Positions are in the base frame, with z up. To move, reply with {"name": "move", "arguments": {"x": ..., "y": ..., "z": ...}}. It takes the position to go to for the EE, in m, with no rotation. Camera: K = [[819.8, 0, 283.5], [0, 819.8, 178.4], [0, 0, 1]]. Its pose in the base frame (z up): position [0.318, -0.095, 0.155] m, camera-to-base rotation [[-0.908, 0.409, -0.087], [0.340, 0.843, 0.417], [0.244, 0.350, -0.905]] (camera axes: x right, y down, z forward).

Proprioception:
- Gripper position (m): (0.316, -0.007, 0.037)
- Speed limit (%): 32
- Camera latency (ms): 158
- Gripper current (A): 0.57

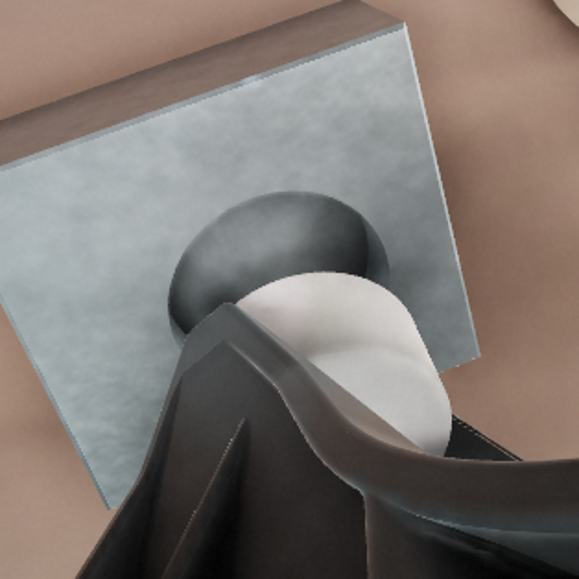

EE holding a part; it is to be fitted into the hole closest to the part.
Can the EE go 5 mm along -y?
{"name": "move", "arguments": {"x": 0.316, "y": -0.012, "z": 0.037}}
